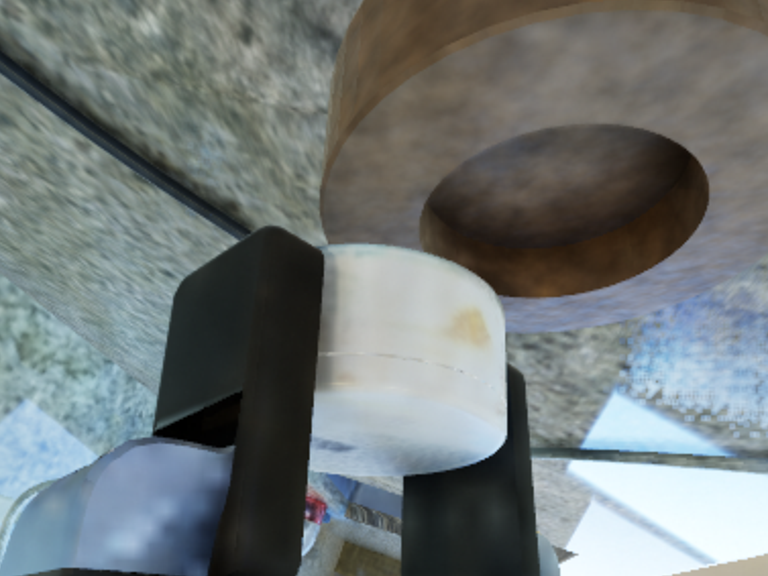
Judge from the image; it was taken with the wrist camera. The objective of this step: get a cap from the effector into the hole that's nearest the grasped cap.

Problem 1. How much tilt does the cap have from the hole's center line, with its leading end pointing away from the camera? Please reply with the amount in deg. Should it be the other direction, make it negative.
1
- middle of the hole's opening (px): (555, 229)
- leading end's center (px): (369, 323)
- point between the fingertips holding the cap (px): (379, 321)
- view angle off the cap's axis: 61 deg
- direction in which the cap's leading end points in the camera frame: [0.03, -0.90, 0.43]
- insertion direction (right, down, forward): [0.03, -0.91, 0.41]
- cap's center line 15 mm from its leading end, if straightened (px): (364, 416)
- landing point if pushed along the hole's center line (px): (373, 237)
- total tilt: 1 deg
